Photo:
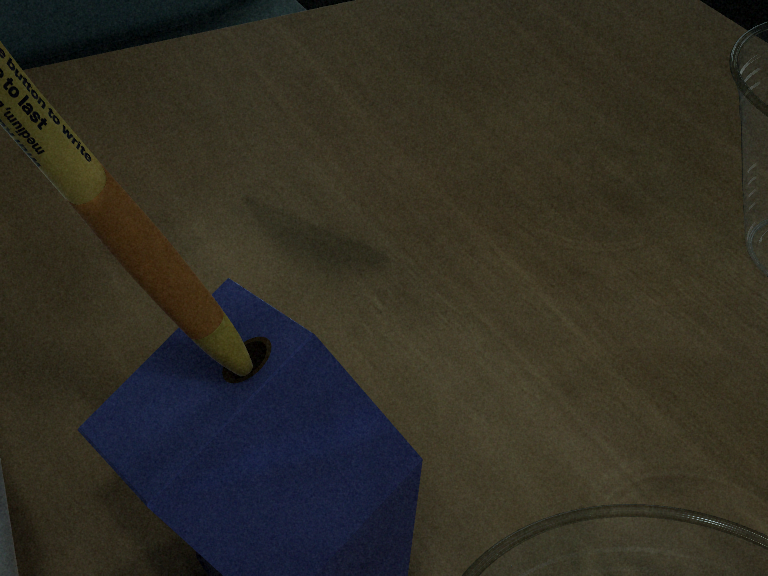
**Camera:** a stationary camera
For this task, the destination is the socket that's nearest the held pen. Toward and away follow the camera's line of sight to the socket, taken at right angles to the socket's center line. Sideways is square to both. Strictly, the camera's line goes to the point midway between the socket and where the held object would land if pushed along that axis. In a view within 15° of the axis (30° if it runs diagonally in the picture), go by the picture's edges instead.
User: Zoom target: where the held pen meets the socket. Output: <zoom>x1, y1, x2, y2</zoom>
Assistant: <zoom>80, 250, 310, 480</zoom>
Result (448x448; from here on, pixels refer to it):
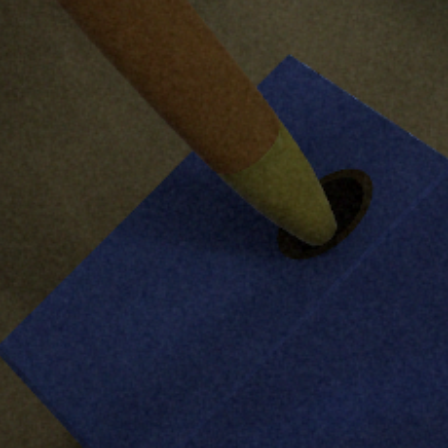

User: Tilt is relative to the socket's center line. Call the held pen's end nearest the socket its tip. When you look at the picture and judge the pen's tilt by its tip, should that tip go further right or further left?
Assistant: The tip should go further right.

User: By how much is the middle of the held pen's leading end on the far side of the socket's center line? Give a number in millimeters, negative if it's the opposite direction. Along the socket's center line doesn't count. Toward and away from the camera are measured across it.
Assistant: -6.3

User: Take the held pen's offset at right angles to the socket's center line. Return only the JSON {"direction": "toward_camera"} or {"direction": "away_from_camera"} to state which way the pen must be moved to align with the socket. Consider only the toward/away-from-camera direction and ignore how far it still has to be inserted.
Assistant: {"direction": "away_from_camera"}

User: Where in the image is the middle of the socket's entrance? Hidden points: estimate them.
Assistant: (324, 213)

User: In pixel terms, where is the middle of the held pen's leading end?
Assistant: (323, 234)

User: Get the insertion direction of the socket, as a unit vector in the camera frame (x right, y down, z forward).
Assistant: [0.51, 0.65, 0.56]

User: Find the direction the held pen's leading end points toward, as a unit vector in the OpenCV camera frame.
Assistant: [0.49, 0.67, 0.57]

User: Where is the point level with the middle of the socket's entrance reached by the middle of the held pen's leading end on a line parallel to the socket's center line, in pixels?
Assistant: (333, 244)

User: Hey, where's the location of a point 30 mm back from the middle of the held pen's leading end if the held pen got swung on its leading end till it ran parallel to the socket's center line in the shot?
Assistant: (167, 66)

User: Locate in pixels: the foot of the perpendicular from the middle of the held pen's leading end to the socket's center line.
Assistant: (314, 202)
